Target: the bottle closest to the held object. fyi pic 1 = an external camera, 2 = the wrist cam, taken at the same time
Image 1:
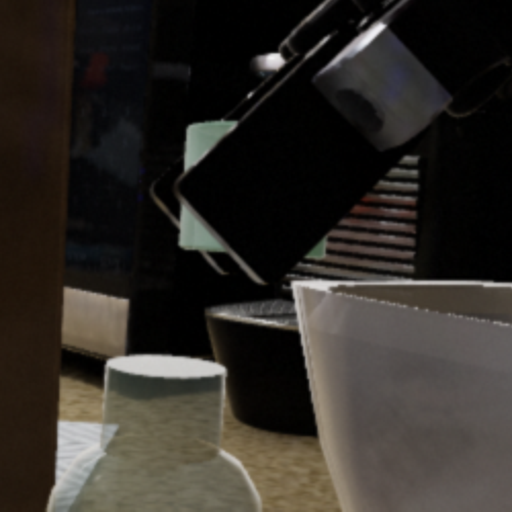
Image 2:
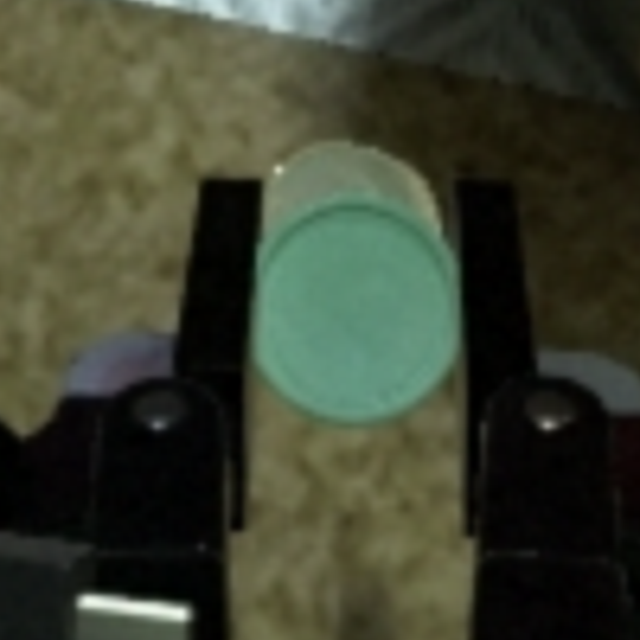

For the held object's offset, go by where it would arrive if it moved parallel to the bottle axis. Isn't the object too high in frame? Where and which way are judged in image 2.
No
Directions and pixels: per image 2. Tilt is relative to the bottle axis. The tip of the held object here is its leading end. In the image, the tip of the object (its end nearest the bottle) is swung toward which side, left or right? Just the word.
left
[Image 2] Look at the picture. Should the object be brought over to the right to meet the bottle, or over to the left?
left
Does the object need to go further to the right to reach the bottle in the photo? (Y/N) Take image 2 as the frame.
N
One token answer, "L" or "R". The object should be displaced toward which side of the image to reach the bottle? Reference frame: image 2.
L
